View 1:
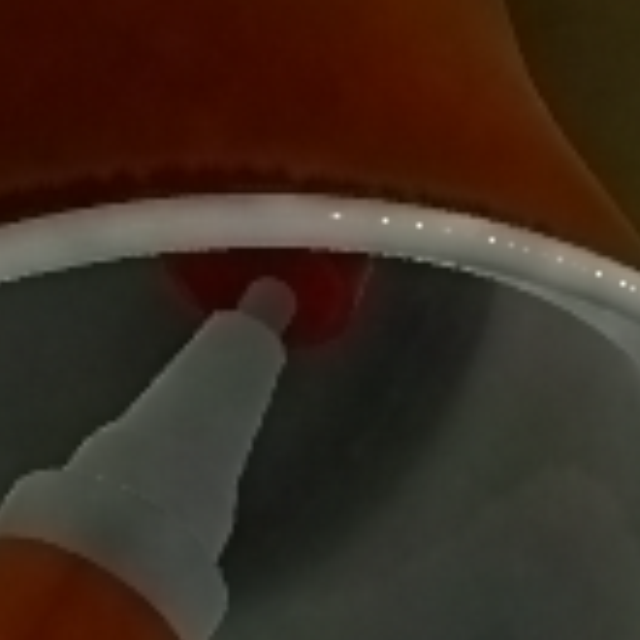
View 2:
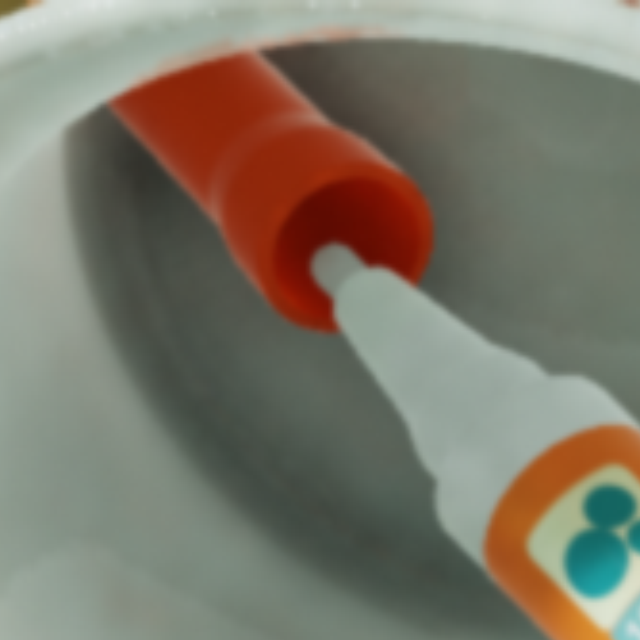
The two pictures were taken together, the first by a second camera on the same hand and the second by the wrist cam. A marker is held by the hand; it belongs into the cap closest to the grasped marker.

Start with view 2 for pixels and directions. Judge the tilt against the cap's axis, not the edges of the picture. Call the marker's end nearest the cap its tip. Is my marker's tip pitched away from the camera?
No.
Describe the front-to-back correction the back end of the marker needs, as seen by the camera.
Leaning toward the camera
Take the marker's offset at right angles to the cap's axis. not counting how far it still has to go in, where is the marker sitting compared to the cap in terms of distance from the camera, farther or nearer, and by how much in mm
nearer, 2.5 mm
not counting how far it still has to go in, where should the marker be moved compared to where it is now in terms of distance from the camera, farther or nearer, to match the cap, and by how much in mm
farther, 2.5 mm
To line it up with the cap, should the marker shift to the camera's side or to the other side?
the other side
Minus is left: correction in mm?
1.7 mm
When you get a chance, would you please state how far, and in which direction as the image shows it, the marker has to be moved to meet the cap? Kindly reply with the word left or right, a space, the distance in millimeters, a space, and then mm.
right 1.7 mm
